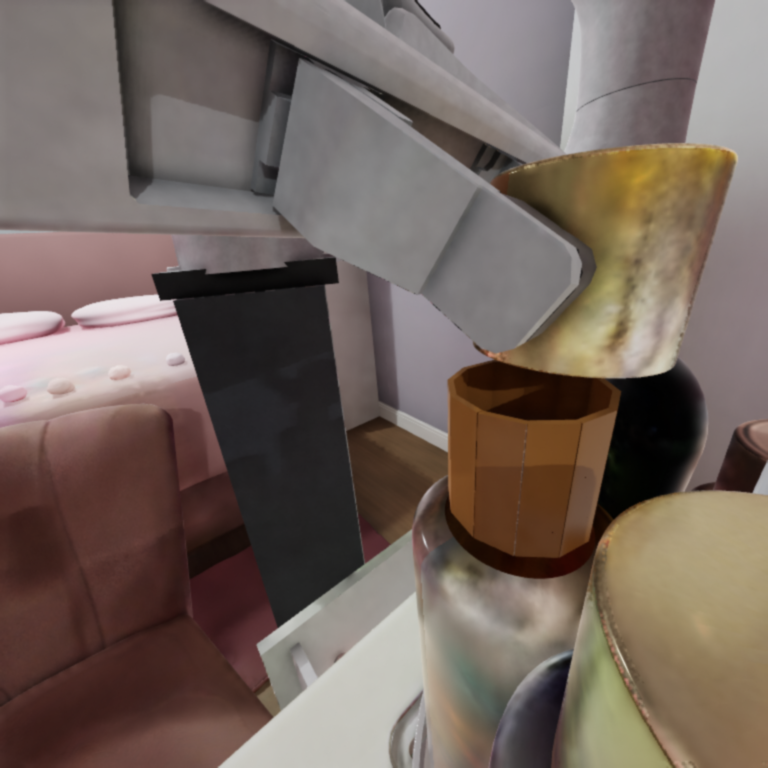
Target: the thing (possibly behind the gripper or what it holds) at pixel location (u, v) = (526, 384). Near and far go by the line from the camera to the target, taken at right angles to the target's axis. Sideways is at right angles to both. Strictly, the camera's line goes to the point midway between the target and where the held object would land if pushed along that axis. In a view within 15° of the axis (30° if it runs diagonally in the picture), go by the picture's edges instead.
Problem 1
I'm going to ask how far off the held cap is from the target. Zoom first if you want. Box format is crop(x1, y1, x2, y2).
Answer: crop(398, 140, 768, 510)
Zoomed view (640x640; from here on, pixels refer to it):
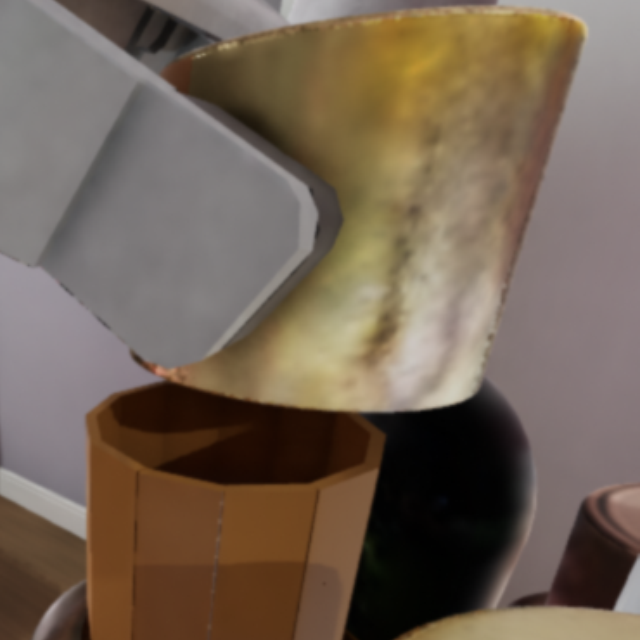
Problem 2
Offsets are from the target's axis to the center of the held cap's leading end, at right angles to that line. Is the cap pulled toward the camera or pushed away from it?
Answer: pushed
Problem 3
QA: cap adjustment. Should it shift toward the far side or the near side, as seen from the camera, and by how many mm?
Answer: Near side, 10.9 mm
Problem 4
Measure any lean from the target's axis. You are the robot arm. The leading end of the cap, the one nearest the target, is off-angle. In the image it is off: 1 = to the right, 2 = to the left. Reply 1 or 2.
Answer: 2
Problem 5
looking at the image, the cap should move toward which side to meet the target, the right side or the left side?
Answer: the left side
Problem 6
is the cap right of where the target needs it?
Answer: yes
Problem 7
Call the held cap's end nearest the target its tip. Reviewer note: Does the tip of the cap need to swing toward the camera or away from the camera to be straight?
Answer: The tip needs to swing 2.6° away from the camera.
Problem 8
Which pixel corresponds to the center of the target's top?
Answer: (222, 422)
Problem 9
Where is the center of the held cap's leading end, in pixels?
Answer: (284, 360)
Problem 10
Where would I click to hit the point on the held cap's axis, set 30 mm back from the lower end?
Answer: (332, 104)
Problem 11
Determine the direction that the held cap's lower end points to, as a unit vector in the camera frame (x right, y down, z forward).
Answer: [0.02, 0.93, 0.37]
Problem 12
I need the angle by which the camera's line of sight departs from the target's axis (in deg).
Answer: 67.3 degrees
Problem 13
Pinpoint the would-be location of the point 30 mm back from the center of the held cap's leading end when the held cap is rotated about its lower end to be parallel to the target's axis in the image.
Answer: (318, 104)
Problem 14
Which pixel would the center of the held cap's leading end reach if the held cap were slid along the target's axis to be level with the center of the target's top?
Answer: (279, 396)
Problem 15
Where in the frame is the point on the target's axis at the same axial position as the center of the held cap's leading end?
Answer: (226, 383)
